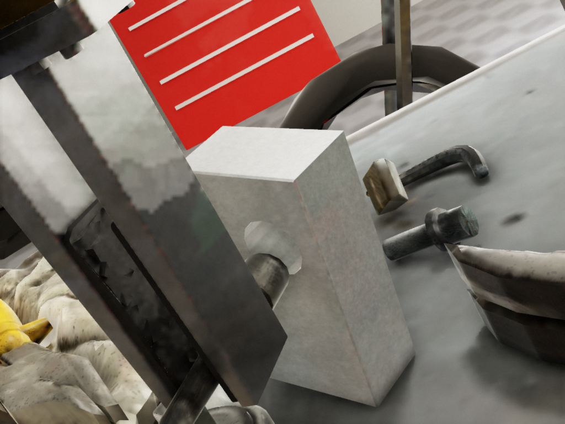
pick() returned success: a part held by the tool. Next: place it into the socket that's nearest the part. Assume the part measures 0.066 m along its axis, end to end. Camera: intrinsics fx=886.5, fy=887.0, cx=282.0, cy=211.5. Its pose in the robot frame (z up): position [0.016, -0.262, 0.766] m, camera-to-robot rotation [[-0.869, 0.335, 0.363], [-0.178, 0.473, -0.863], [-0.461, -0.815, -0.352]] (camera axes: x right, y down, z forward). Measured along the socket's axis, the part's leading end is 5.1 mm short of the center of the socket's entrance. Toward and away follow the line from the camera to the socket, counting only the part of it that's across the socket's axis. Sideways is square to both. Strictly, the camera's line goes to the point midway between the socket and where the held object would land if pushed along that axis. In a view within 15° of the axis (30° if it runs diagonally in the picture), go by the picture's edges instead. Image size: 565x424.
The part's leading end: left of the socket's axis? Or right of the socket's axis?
right

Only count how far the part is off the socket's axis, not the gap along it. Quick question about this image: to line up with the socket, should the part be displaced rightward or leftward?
It should be displaced leftward.

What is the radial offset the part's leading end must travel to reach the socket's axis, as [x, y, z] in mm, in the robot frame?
[-1.2, 0.6, 4.3]

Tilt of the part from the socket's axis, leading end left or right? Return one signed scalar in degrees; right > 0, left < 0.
-8

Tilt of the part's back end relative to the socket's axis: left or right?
right

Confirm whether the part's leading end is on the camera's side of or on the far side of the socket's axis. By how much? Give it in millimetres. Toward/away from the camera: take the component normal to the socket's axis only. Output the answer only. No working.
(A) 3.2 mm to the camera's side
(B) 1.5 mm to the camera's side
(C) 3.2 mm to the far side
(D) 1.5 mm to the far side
C

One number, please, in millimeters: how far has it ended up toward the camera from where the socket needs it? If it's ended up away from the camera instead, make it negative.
-3.2 mm

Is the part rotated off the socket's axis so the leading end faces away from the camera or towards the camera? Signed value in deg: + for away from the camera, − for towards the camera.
18

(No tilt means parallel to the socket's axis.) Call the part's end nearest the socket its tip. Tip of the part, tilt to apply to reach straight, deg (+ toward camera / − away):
18°

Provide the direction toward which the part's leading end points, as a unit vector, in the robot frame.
[-0.15, -0.99, -0.02]

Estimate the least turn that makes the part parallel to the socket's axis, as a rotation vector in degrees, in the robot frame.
[-1, 1, -19]
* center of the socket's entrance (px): [272, 248]
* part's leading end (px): [265, 272]
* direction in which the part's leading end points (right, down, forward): [0.31, -0.50, 0.81]
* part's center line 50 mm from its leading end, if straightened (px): [143, 404]
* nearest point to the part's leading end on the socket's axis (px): [261, 259]
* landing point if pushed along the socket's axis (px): [276, 261]
